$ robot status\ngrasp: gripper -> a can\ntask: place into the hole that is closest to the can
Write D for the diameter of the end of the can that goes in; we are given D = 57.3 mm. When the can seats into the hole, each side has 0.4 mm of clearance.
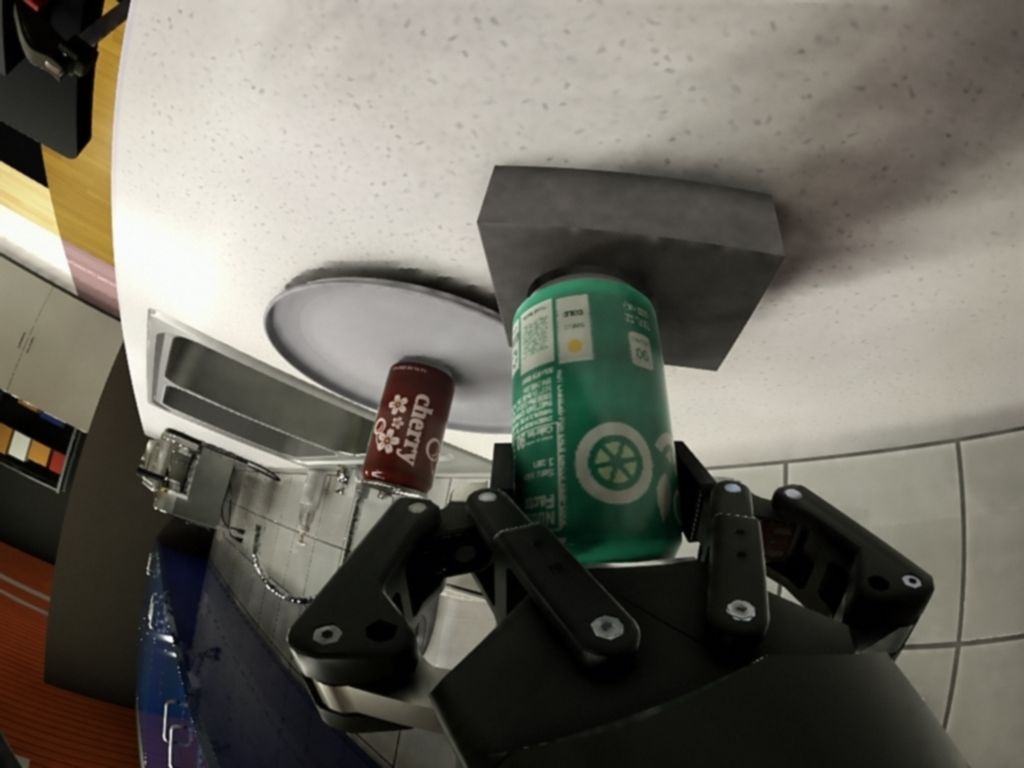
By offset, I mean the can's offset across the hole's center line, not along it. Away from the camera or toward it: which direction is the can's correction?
Away from the camera.
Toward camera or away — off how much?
13 mm toward the camera.
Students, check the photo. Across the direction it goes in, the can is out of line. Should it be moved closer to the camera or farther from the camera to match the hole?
Farther
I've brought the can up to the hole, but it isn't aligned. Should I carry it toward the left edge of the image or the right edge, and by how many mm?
The right edge, 4 mm
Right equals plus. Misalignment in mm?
-4 mm
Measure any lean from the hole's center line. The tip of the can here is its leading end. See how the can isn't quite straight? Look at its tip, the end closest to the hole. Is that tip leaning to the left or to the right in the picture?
Left
